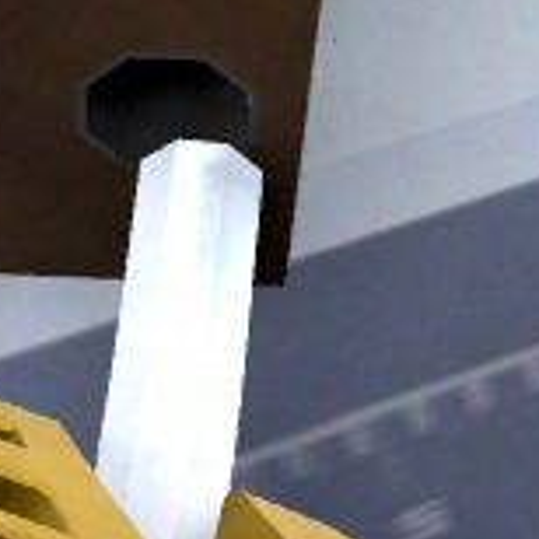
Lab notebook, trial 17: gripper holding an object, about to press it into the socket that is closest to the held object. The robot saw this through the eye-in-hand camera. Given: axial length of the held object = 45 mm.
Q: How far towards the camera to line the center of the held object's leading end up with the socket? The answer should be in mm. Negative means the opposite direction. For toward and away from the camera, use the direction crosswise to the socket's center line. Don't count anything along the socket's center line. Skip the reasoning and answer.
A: +1.9

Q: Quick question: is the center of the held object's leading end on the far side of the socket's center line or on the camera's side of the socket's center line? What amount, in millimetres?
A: Far side, 1.9 mm

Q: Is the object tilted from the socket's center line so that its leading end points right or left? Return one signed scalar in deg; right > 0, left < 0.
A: +6.2

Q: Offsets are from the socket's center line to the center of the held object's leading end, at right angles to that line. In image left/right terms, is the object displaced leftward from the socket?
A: No

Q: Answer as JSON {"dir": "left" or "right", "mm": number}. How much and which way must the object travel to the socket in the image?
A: {"dir": "left", "mm": 2.4}

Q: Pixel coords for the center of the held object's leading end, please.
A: (201, 181)

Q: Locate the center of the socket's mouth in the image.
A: (166, 114)

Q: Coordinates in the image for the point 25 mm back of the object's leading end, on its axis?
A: (147, 502)

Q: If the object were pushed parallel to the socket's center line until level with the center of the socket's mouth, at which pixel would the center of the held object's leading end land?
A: (202, 134)
